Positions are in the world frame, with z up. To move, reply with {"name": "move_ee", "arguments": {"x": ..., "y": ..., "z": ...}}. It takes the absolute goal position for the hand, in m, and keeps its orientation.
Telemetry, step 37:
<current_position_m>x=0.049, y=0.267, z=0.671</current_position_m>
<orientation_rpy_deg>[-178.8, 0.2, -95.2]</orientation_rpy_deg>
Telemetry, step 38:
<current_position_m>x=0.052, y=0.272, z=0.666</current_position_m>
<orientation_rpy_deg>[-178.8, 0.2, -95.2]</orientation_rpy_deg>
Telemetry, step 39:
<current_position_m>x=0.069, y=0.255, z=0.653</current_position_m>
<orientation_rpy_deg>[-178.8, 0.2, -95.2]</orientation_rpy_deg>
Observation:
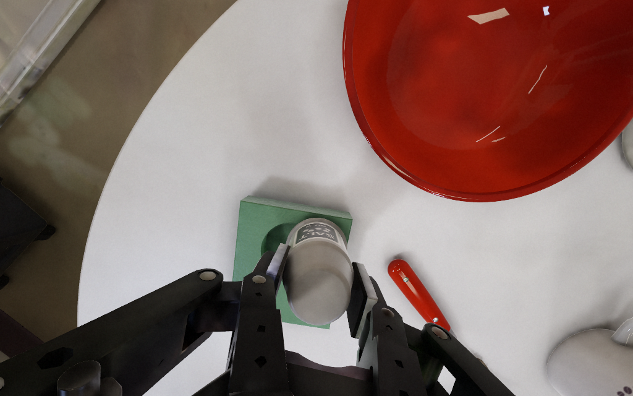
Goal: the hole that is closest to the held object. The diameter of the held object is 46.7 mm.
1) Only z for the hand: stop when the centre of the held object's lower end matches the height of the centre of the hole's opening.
{"name": "move_ee", "arguments": {"x": 0.069, "y": 0.255, "z": 0.649}}
